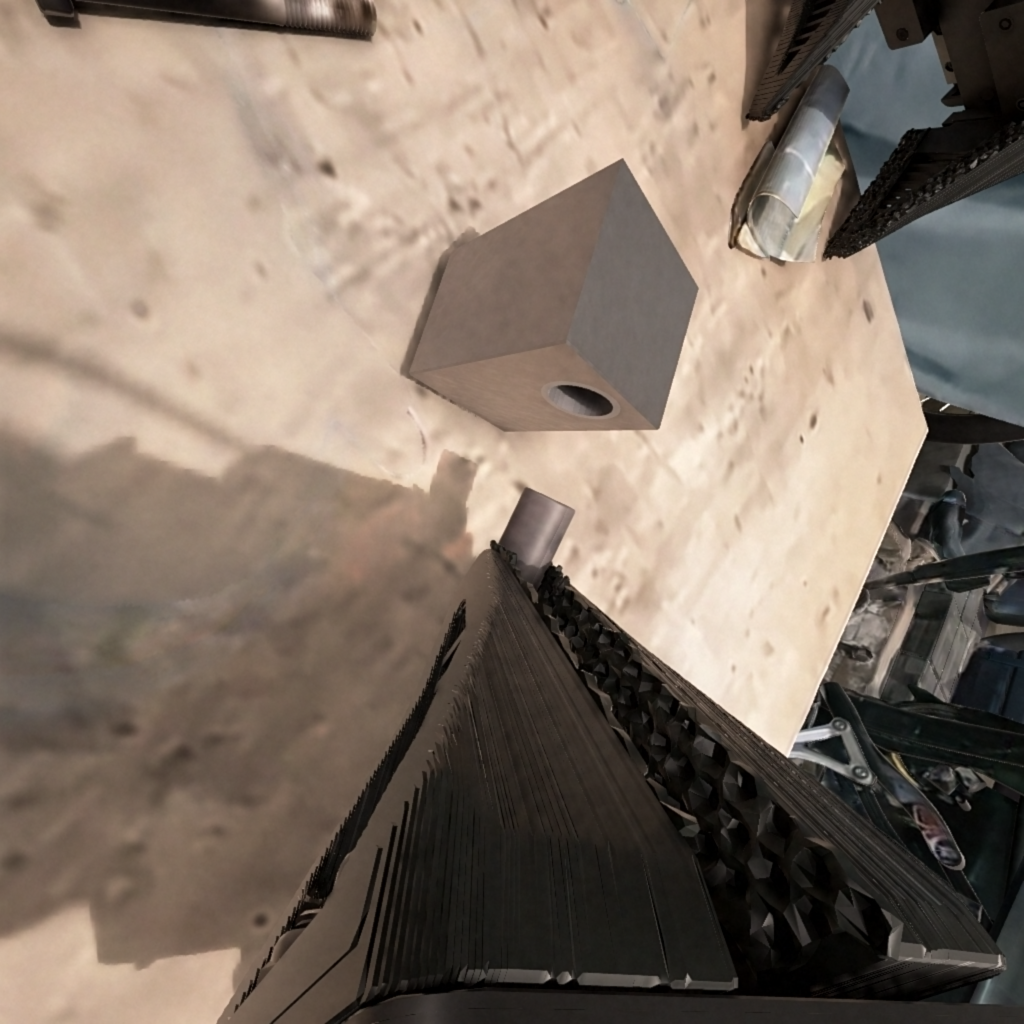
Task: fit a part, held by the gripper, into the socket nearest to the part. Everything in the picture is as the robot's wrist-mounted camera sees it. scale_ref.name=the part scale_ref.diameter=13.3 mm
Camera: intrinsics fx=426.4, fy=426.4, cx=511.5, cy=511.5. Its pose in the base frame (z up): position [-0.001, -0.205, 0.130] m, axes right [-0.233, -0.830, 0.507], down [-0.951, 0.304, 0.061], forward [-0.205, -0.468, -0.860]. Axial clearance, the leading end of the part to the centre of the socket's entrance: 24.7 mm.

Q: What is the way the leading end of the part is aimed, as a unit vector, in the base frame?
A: [0.77, -0.61, 0.21]
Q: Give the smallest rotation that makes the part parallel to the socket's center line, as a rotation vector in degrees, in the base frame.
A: [7, 10, 3]
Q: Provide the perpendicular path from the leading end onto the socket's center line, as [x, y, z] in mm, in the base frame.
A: [0.2, 0.2, 0.4]
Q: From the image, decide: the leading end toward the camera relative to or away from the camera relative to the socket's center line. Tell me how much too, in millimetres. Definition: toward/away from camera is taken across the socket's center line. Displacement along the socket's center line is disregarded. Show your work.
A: Leading end at (550, 498), socket at (579, 401)
Gap along the axis ≈ 24.7 mm
Pushed straight in, it lands at (579, 402)
Its miss has a component of 0.8 px away from the camera
Scale that way ≈ 1.64 px/mm
Offset = 0.8 / 1.64 = 0.5 mm
Answer: Away, 0.5 mm
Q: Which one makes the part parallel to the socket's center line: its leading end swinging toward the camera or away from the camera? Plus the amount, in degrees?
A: Away, 9°
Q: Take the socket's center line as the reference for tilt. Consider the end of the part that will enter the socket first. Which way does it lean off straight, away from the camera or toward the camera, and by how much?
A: Toward the camera, 9°
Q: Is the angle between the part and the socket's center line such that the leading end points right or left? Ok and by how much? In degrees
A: Right, 9°
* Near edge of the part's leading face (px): (550, 497)
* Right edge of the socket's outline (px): (612, 410)
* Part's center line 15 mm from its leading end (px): (523, 554)
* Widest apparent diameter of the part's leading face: 56 px
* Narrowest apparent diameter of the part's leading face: 1 px
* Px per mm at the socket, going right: 4.1
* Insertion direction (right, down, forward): [0.30, -0.95, 0.11]
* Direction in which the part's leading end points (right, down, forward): [0.43, -0.90, -0.05]
